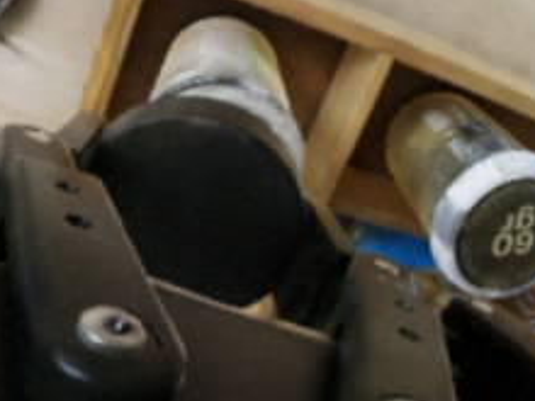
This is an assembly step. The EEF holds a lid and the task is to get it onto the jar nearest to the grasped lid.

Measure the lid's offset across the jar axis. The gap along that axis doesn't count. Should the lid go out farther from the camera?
Yes
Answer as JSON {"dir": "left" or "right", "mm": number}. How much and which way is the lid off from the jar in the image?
{"dir": "left", "mm": 5.6}
